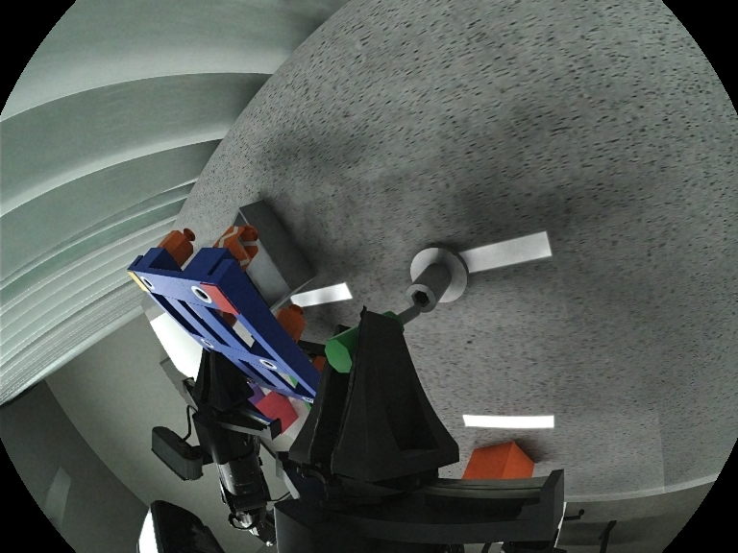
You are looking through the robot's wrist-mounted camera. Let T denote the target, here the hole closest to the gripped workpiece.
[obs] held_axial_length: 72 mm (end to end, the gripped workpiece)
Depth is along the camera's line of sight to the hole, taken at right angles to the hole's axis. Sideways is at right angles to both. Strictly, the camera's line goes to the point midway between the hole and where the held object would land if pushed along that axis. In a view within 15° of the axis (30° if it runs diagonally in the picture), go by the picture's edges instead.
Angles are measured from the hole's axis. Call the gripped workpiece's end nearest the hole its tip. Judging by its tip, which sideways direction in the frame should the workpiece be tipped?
Left

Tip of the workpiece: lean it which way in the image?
Left

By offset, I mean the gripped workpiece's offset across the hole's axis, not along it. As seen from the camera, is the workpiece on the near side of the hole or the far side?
near

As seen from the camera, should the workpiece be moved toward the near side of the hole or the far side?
far

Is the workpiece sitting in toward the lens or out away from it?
in

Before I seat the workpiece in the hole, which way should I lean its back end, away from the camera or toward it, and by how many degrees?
Away from the camera, by 7 degrees.

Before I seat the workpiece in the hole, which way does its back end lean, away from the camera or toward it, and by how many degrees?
Toward the camera, by 7 degrees.

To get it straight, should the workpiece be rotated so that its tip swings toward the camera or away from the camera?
Toward the camera

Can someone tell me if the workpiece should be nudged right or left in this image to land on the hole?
It should be nudged left.

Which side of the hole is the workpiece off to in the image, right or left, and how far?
Right, 3.5 mm

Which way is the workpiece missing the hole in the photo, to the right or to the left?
It's missing it to the right.
